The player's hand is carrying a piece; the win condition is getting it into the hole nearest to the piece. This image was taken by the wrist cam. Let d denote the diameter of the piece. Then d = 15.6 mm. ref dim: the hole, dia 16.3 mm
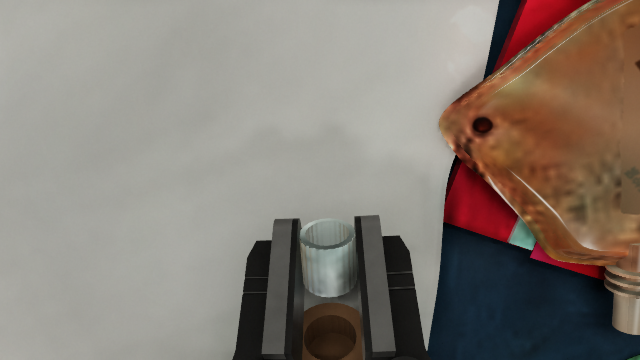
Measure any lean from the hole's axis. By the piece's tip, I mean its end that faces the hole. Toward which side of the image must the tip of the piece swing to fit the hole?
Right

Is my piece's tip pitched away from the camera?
No.

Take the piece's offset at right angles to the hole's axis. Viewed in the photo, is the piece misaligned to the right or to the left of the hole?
Right

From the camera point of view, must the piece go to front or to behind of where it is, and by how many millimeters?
To front, 4.3 mm
